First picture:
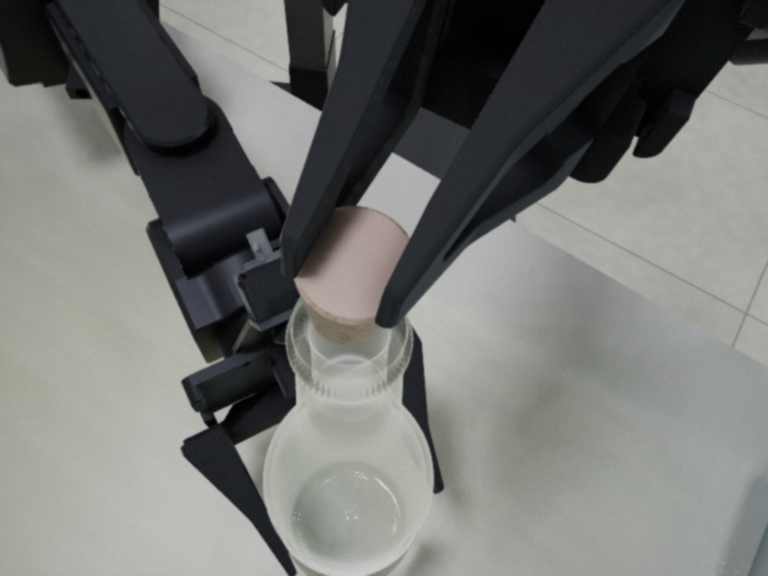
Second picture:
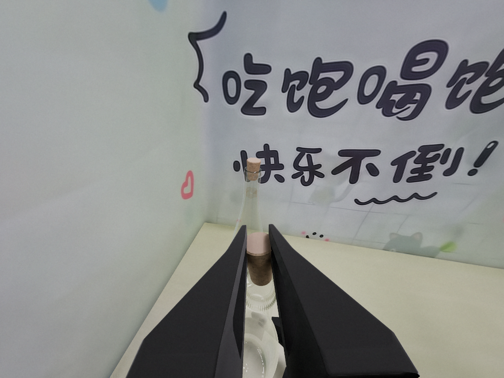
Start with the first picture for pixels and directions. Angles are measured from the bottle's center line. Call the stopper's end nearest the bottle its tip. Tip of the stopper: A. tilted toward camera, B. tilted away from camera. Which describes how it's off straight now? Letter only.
B
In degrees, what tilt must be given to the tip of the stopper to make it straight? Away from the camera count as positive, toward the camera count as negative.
-12°
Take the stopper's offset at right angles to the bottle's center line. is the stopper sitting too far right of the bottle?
no
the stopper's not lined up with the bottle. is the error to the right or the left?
to the left
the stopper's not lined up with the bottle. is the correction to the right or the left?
to the right
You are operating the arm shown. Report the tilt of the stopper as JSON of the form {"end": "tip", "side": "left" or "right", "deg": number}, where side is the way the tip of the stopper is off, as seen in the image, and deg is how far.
{"end": "tip", "side": "left", "deg": 3}
